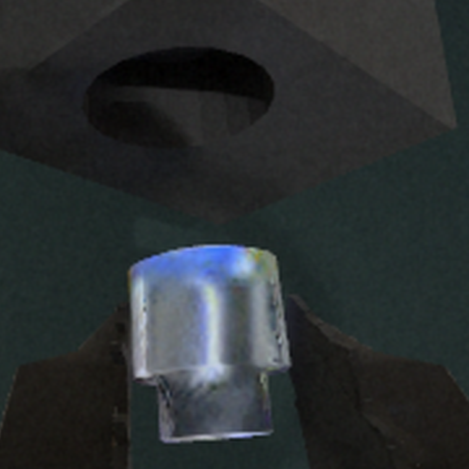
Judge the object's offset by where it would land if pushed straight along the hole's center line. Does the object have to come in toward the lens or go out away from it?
in
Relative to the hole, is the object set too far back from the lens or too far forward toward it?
Too far back from the lens, 9 mm.
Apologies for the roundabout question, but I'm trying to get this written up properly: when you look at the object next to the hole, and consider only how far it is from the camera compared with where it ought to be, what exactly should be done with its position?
Move it closer to the camera
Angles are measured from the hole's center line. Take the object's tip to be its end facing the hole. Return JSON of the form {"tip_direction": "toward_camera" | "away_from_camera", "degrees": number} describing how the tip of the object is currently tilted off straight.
{"tip_direction": "toward_camera", "degrees": 5}
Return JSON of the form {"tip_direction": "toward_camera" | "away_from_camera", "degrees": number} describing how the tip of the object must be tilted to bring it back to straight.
{"tip_direction": "away_from_camera", "degrees": 5}
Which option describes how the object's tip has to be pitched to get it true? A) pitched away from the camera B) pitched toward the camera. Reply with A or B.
A
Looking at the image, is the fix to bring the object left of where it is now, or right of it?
The fix is to bring it left.
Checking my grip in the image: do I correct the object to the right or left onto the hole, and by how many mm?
Left, 1 mm
